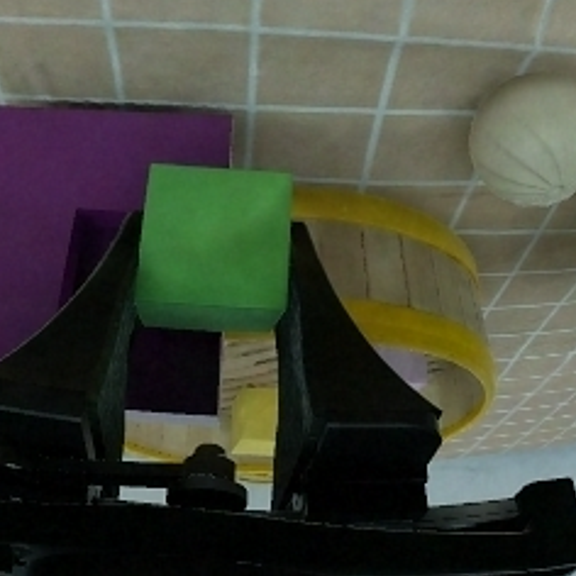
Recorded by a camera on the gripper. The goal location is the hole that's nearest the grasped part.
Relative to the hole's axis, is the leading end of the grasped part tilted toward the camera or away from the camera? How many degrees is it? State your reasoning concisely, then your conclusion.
Leading end at (211, 272)
30 mm back along its center line: (217, 239)
If it were straight, that would be at (208, 232)
The difference has a component of 8.9 px toward the camera
At about 3.97 px/mm, that's 8.9 / 3.97 = 2.2 mm
Its tail end leans asin(2.2 / 30) = 4° that way, so its leading end points away from the camera
So: away, 4°
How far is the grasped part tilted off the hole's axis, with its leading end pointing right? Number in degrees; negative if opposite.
-3
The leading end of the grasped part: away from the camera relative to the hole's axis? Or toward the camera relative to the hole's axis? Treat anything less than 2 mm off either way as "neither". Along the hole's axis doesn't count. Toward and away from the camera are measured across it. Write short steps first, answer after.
Leading end at (211, 272), hole at (125, 266)
Gap along the axis ≈ 8.4 mm
Pushed straight in, it lands at (212, 281)
Its miss has a component of 35.9 px toward the camera
Scale that way ≈ 3.23 px/mm
Offset = 35.9 / 3.23 = 11.1 mm
So: toward
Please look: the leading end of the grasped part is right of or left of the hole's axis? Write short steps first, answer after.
Leading end at (211, 272), hole at (125, 266)
Gap along the axis ≈ 8.4 mm
Pushed straight in, it lands at (212, 281)
Its miss has a component of 80.1 px right
Scale that way ≈ 3.44 px/mm
Offset = 80.1 / 3.44 = 23.3 mm
So: right
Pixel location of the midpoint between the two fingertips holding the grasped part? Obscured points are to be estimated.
(214, 249)
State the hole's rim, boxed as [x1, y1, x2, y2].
[56, 207, 192, 329]
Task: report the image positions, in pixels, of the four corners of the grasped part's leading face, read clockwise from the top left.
(153, 211), (276, 219), (273, 334), (143, 326)
